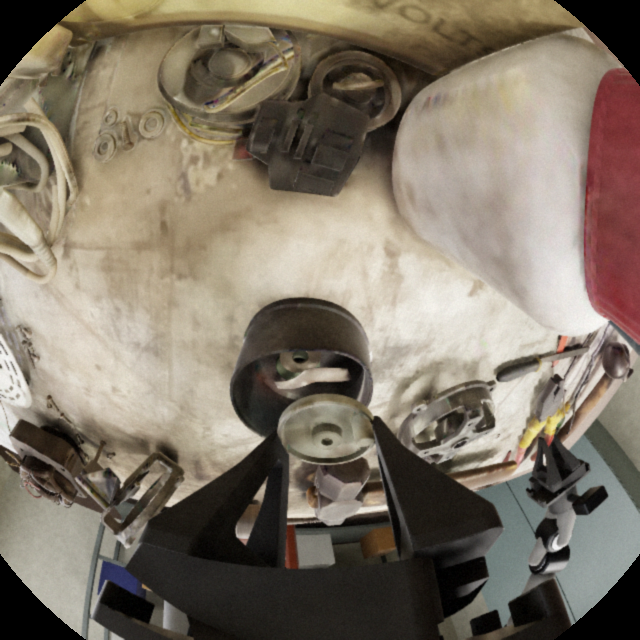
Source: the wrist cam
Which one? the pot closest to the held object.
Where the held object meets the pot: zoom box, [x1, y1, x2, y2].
[190, 300, 450, 560]
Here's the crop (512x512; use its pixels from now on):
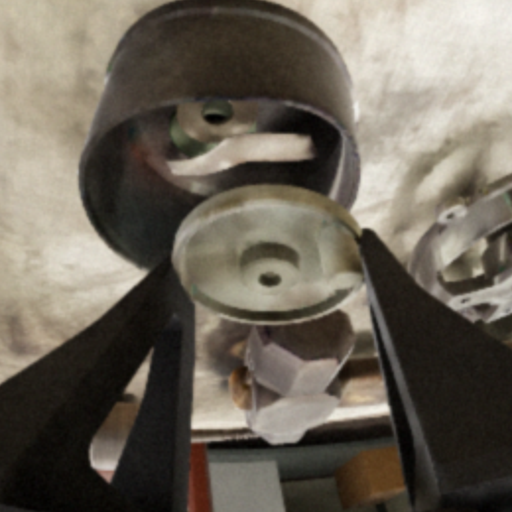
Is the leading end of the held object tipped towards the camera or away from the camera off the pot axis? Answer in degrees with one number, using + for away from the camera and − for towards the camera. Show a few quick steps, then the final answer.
Leading end at [269, 253]
10 mm back along its center line: [268, 287]
If it were straight, that would be at [276, 288]
The difference has a component of 2.1 px towards the camera
At about 2.47 px/mm, that's 2.1 / 2.47 = 0.9 mm
Its tail end leans asin(0.9 / 10) = 5° that way, so its leading end points away from the camera
Final answer: 5
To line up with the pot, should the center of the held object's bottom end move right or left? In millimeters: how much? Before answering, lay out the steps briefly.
Leading end at [269, 253], pot at [220, 209]
Gap along the axis ≈ 16.1 mm
Pushed straight in, it lands at [259, 204]
Its miss has a component of 39.6 px right
Scale that way ≈ 4.0 px/mm
Offset = 39.6 / 4.0 = 9.9 mm
Final answer: 9.9 mm left
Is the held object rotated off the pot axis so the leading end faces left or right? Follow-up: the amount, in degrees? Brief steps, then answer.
Leading end at [269, 253]
10 mm back along its center line: [268, 287]
If it were straight, that would be at [276, 288]
The difference has a component of 7.8 px left
At about 4.63 px/mm, that's 7.8 / 4.63 = 1.7 mm
Its tail end leans asin(1.7 / 10) = 10° that way, so its leading end points right
Final answer: 10° right
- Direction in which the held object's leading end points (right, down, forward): [0.04, -0.43, 0.90]
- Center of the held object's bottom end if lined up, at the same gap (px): [226, 259]
